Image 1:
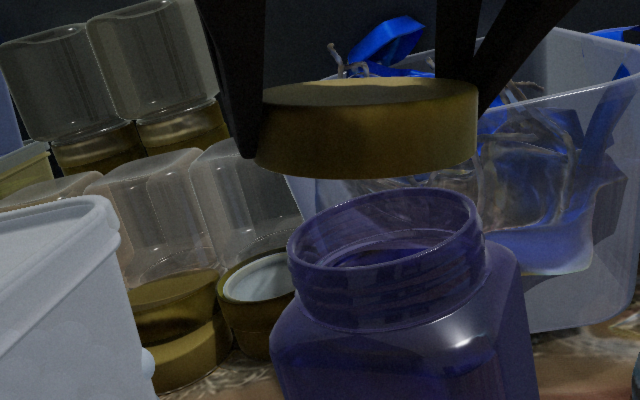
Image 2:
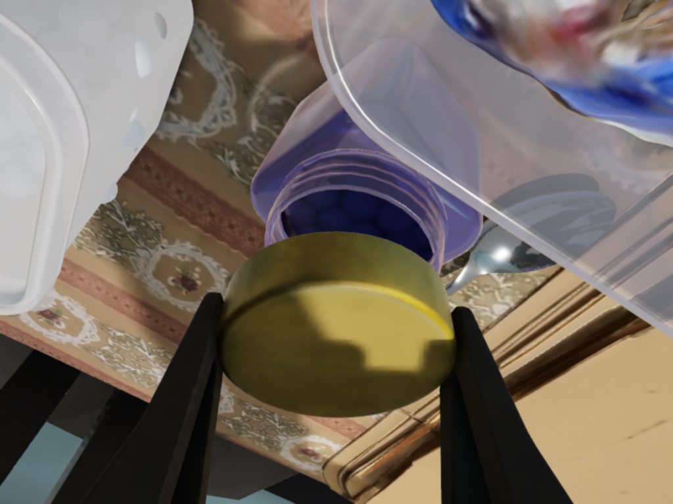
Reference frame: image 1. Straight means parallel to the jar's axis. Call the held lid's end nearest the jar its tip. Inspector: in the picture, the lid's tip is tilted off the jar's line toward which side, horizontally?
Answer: Left
